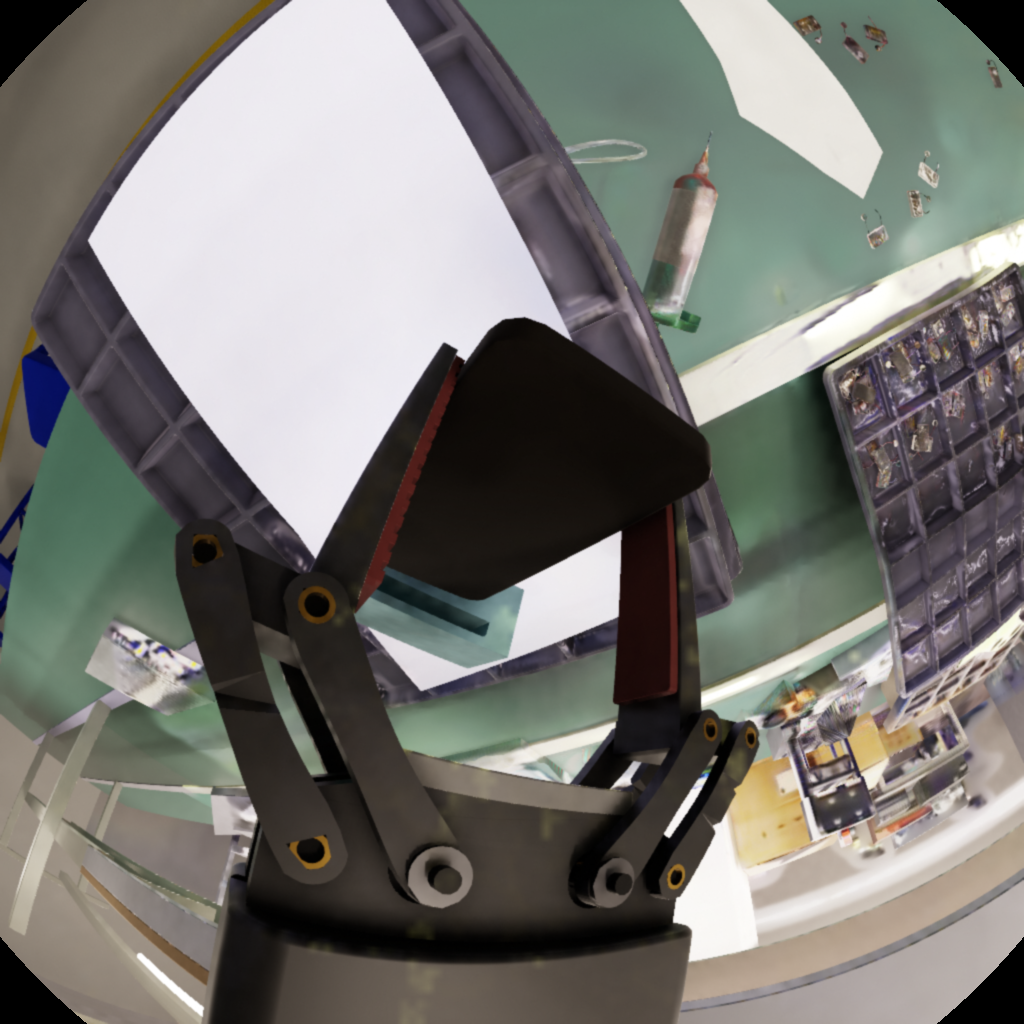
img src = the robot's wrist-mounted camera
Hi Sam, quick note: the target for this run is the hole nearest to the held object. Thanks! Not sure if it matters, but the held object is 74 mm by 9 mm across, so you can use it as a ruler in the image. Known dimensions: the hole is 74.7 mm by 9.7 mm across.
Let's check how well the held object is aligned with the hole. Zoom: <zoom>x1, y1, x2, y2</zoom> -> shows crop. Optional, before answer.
<zoom>180, 260, 680, 760</zoom>
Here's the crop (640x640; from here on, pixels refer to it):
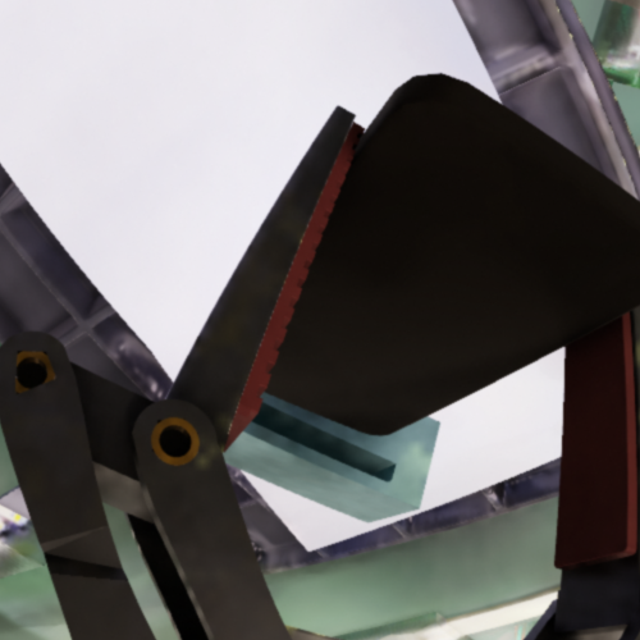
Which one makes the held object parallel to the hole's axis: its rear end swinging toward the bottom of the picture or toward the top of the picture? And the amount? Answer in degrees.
1 degree up
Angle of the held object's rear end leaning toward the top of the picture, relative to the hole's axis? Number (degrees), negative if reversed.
-1
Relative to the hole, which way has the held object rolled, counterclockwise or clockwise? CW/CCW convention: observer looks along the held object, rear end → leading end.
counterclockwise
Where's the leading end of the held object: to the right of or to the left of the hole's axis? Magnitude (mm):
11 mm left
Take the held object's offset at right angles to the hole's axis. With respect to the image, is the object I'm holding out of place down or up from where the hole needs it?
up
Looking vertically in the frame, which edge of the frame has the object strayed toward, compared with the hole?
The top edge
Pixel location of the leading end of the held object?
[302, 398]
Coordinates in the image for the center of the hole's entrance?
[316, 439]
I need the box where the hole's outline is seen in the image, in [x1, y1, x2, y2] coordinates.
[230, 390, 396, 483]
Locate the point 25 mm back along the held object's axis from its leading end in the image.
[324, 379]
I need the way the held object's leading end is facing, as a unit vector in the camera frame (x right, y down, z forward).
[-0.50, 0.38, 0.78]
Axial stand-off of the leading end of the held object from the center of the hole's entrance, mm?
11 mm
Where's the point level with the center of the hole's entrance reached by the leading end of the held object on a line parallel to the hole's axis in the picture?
[293, 406]
